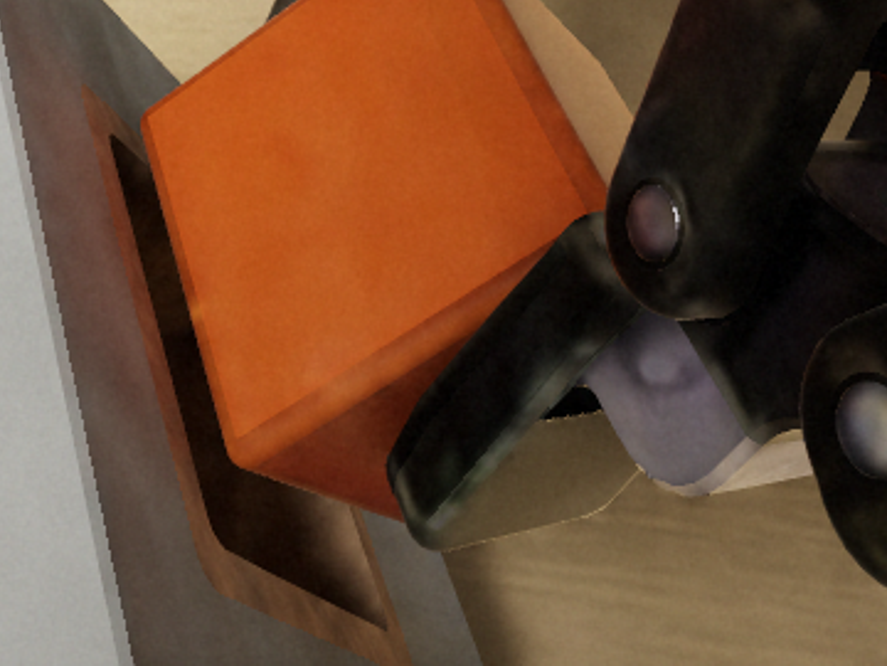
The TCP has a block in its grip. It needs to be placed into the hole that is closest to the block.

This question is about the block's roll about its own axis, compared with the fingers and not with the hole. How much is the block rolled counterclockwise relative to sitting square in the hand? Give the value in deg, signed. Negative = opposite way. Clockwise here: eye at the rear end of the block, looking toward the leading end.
+1
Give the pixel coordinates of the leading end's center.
[287, 331]
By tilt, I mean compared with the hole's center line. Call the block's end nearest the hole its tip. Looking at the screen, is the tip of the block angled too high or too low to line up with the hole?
Too low
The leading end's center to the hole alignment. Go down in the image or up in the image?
down
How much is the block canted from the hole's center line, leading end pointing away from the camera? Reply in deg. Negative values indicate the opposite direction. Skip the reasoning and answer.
+10
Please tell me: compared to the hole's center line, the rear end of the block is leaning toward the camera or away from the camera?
toward
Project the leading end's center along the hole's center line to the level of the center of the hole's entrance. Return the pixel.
[240, 355]
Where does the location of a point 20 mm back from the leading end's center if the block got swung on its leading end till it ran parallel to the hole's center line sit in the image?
[460, 242]
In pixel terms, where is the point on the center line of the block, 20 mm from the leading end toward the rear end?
[446, 230]
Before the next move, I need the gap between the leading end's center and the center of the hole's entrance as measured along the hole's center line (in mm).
6
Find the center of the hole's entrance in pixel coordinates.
[251, 385]
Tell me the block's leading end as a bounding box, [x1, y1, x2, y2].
[127, 113, 445, 547]
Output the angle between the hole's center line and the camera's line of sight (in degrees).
75
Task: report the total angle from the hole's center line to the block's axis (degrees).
11
